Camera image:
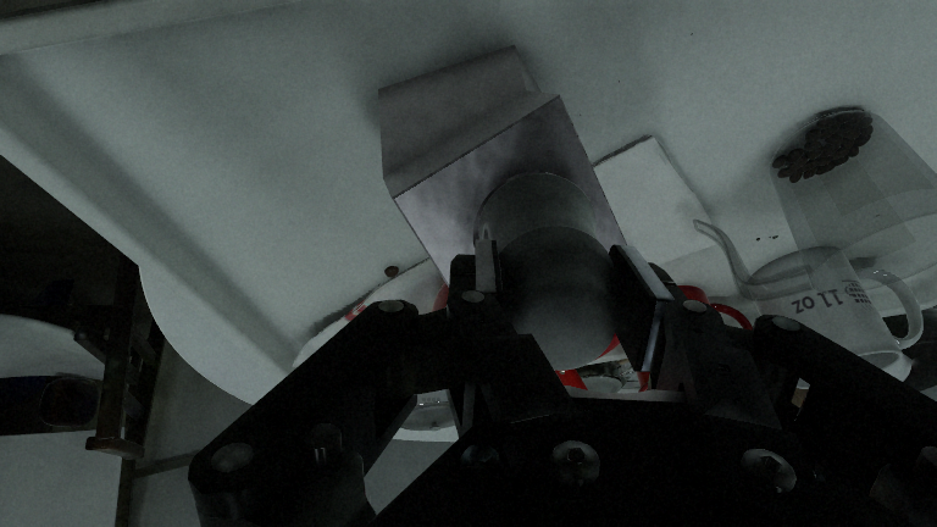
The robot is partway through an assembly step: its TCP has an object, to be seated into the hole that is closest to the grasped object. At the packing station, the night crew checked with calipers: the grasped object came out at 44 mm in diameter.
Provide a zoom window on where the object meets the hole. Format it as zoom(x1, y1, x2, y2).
zoom(390, 0, 780, 390)
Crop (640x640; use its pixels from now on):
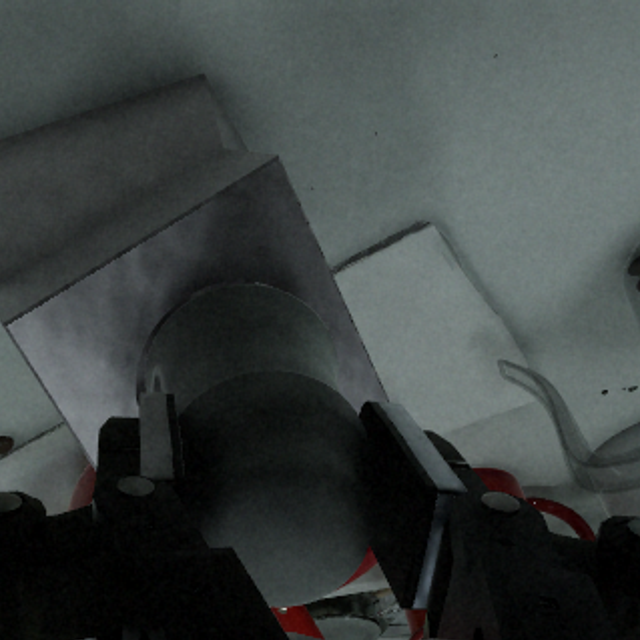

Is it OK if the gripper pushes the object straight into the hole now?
Not yet. Swing the object's back end 13° to the right and 7° toward the top of the picture, pivoting on its leading end. Shift the object 4 mm toward the bottom of the picture. Then guide it straight in.

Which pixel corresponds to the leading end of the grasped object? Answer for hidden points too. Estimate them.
x=240, y=374

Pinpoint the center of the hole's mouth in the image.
x=232, y=379

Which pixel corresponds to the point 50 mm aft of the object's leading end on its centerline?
x=269, y=482

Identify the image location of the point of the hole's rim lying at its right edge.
x=324, y=373

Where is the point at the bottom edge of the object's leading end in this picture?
x=235, y=458

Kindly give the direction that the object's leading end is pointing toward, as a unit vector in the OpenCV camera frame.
[0.01, -0.45, 0.89]

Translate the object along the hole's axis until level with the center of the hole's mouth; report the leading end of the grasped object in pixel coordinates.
x=227, y=364

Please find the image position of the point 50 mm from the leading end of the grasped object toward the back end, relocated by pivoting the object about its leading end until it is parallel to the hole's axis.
x=335, y=450
